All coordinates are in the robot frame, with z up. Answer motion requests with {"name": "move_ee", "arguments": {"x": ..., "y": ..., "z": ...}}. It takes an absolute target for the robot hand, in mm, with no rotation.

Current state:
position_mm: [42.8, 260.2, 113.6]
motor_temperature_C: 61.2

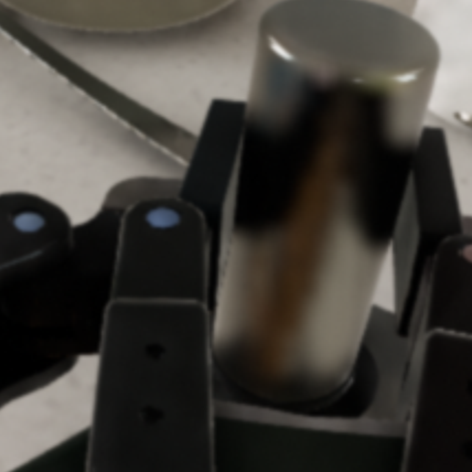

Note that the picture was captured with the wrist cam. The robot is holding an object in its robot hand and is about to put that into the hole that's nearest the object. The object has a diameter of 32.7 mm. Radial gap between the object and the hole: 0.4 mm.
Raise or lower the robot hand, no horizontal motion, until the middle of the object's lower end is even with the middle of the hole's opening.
{"name": "move_ee", "arguments": {"x": 42.8, "y": 260.2, "z": 110.1}}
